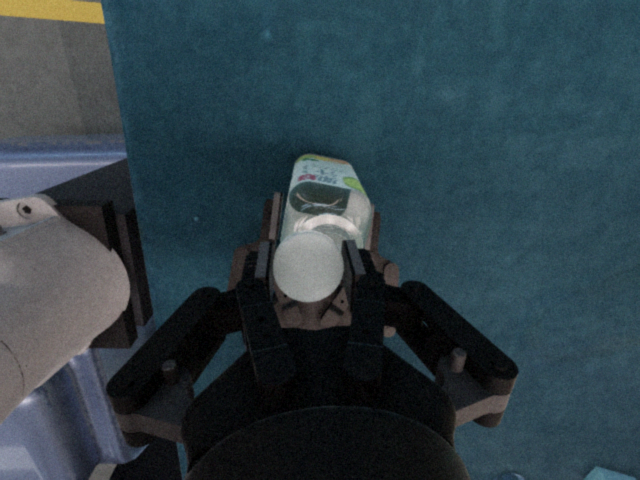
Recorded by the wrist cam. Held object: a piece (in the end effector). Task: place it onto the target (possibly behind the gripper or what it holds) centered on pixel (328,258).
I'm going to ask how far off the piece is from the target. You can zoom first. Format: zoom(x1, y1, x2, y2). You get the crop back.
zoom(200, 180, 390, 370)
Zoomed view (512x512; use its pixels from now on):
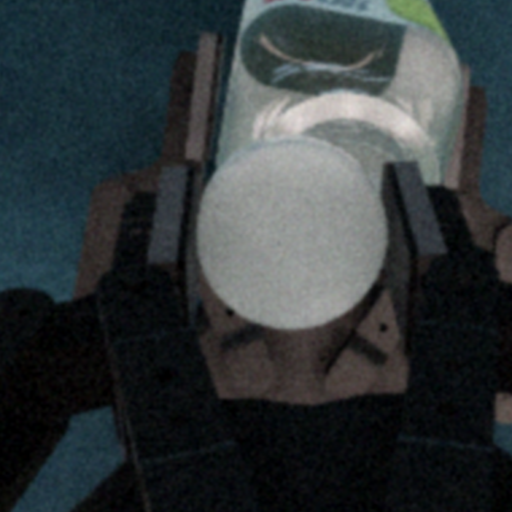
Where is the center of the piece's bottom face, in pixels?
(290, 226)
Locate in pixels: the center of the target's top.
(345, 210)
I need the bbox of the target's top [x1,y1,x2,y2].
[271, 140, 420, 276]
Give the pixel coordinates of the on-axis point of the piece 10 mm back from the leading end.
(292, 235)
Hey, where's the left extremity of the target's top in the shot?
(270, 212)
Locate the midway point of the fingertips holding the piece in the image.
(291, 217)
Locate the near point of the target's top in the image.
(344, 140)
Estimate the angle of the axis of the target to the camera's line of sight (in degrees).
25 degrees
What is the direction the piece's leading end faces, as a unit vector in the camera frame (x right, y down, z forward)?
[-0.07, -0.12, 0.99]
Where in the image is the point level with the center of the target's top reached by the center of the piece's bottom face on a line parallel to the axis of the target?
(290, 214)
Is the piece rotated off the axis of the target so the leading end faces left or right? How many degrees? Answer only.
left, 3 degrees
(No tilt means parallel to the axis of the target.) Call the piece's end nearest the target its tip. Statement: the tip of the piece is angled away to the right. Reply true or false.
false
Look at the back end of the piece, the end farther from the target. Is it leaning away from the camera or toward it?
Toward it
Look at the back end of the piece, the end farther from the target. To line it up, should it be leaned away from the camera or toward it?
Away
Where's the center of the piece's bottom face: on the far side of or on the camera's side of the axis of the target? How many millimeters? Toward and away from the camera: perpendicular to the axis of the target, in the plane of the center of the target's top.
far side, 1 mm
